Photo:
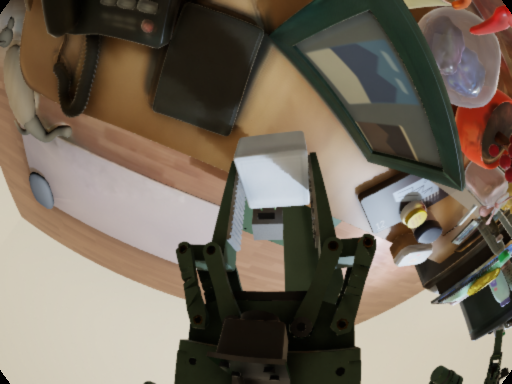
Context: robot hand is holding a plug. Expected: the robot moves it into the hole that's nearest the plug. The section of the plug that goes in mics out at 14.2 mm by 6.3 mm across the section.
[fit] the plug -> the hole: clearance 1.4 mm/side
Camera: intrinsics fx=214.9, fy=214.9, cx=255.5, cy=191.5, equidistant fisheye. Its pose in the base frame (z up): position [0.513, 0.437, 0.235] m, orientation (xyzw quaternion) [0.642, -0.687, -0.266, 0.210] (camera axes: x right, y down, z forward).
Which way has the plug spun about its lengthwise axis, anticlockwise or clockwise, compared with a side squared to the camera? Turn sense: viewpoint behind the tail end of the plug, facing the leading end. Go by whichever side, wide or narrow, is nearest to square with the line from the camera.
Clockwise
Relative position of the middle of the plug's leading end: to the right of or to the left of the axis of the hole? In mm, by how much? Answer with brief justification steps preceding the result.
Leading end at [268, 208], hole at [266, 215]
Gap along the axis ≈ 12.5 mm
Pushed straight in, it lands at [269, 217]
Its miss has a component of 3.0 px to the right
Scale that way ≈ 1.01 px/mm
Offset = 3.0 / 1.01 = 3.0 mm
=> Right, 3.0 mm
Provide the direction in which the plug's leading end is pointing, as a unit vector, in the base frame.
[-0.99, -0.11, -0.08]
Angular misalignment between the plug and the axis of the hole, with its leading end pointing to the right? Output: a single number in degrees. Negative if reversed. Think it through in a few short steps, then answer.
Leading end at [268, 208]
50 mm back along its center line: [258, 166]
If it were straight, that would be at [265, 163]
The difference has a component of 7.1 px to the left
At about 1.25 px/mm, that's 7.1 / 1.25 = 5.7 mm
Its tail end leans asin(5.7 / 50) = 7° that way, so its leading end points to the right
=> 7
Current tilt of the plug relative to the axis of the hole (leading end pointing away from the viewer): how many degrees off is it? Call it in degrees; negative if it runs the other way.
4
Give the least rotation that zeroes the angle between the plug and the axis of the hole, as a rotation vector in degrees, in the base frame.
[0, 4, -6]
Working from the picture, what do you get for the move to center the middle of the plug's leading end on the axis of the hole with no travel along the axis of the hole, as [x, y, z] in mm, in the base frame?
[0.0, 3.1, -1.7]
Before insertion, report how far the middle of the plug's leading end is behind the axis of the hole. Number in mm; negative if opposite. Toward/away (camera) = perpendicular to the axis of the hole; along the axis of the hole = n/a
-1.8
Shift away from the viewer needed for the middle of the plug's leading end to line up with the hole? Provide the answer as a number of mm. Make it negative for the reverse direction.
1.8
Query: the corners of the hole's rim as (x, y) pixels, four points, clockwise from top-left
[257, 212], [274, 212], [274, 219], [257, 219]
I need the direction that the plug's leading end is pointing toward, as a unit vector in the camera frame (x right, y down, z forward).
[0.20, 0.71, 0.67]
